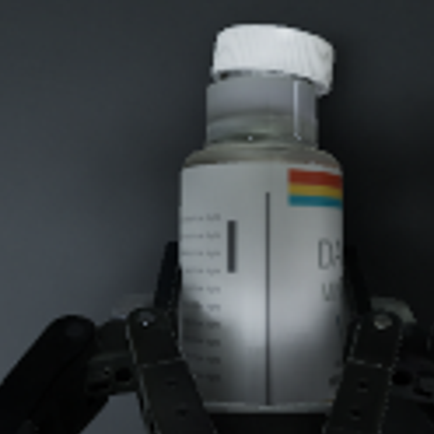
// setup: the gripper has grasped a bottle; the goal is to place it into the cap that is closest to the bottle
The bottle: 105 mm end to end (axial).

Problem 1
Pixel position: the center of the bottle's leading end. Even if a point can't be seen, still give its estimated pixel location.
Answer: [261, 90]
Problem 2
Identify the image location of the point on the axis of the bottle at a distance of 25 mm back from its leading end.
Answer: [261, 167]
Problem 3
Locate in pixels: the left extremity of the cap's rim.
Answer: [218, 77]
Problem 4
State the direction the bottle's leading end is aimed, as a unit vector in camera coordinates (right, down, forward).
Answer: [0.00, -0.99, 0.17]
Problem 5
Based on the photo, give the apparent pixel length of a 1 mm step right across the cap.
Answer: 3.0
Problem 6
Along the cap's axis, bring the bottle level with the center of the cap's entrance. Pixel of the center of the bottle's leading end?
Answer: [263, 78]
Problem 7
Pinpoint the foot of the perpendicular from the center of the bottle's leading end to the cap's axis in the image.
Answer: [268, 95]
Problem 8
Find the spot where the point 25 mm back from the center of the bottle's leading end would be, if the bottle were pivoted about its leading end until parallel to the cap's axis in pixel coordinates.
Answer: [251, 167]
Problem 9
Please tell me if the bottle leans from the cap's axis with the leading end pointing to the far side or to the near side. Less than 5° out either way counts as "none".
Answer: none
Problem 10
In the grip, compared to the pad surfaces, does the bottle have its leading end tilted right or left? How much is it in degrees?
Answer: left, 1°
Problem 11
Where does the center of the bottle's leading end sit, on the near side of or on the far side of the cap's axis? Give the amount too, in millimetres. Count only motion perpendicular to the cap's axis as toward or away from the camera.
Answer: Unclear from this view: probably between 25 mm to the near side and 2 mm to the near side. A closer look or another angle would help.
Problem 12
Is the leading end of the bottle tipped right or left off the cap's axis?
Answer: left
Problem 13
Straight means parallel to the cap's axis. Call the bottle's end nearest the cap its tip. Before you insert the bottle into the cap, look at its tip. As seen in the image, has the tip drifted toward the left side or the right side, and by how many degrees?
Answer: The left side, 7 degrees
